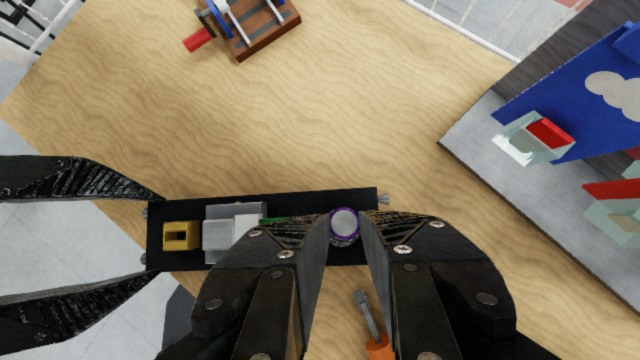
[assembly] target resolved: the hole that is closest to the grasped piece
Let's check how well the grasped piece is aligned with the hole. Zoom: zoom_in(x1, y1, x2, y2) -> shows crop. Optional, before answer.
zoom_in(310, 180, 410, 280)
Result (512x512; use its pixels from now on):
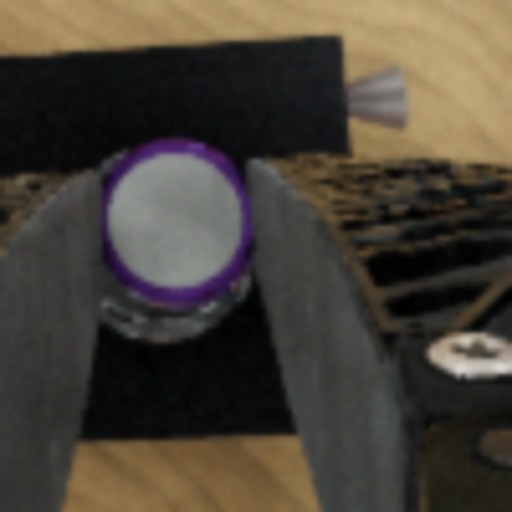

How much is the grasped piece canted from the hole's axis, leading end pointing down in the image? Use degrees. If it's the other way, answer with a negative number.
10.6

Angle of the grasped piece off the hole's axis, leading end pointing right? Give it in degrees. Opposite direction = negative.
1.2

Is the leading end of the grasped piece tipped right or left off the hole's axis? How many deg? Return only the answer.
1.2° right

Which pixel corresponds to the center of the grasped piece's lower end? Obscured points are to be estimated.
(177, 231)

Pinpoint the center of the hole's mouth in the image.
(160, 242)

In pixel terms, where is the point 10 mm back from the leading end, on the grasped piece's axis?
(174, 219)

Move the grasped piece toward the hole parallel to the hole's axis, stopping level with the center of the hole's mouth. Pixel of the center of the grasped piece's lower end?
(177, 230)
